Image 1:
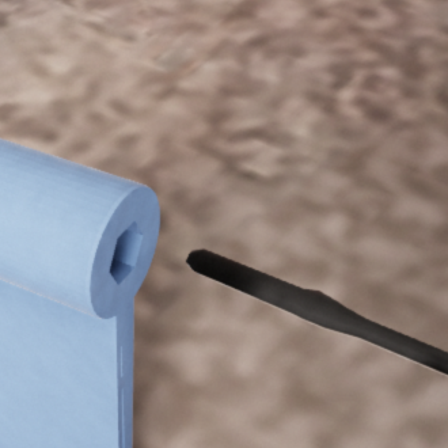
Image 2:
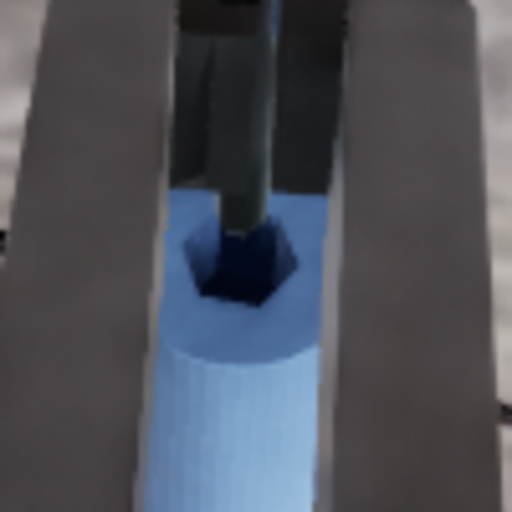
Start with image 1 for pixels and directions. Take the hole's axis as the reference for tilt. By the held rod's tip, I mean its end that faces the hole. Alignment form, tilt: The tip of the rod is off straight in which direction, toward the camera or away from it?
The tip is off straight by 4° toward the camera.
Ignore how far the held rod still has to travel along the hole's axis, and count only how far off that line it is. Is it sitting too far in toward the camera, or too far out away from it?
Too far in toward the camera
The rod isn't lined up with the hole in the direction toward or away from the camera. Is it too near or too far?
Too near
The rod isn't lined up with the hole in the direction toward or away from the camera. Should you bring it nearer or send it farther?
Farther
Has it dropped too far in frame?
No
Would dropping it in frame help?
Yes
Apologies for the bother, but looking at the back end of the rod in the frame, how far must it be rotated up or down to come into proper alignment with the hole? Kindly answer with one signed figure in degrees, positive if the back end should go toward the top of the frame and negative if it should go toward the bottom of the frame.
+3°
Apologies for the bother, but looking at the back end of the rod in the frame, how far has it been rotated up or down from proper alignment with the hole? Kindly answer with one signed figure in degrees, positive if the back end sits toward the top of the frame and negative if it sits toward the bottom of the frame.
-3°
